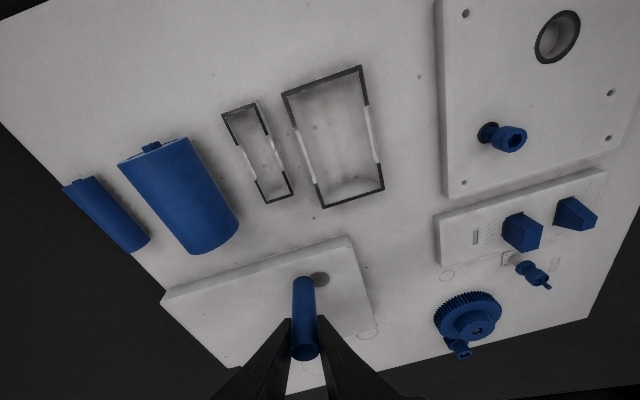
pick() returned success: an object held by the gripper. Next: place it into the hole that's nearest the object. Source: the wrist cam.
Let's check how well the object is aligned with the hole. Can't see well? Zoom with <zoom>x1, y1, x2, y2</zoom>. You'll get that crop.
<zoom>220, 220, 380, 380</zoom>
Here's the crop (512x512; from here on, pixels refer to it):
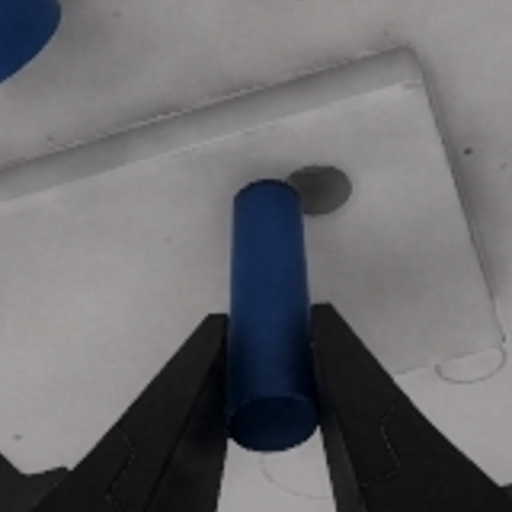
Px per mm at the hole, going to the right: 4.2
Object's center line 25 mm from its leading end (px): (269, 297)
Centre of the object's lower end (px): (267, 204)
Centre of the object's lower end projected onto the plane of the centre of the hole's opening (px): (266, 194)
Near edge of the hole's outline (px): (315, 165)
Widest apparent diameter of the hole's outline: 71 px
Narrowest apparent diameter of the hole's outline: 50 px
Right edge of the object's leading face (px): (301, 201)
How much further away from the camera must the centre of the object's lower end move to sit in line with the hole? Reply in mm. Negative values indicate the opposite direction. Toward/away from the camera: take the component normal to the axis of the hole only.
0.6
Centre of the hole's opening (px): (316, 191)
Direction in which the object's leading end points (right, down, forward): [-0.09, -0.41, 0.91]
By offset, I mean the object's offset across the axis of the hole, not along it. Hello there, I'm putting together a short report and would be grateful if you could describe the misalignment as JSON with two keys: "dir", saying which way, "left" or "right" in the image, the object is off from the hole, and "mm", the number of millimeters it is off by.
{"dir": "left", "mm": 11.7}
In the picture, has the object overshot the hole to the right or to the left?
It has overshot to the left.
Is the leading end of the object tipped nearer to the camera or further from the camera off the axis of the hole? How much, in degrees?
Further, 4.3°
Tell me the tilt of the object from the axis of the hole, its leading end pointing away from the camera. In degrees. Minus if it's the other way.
4.3
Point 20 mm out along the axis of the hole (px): (323, 265)
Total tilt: 4.3°
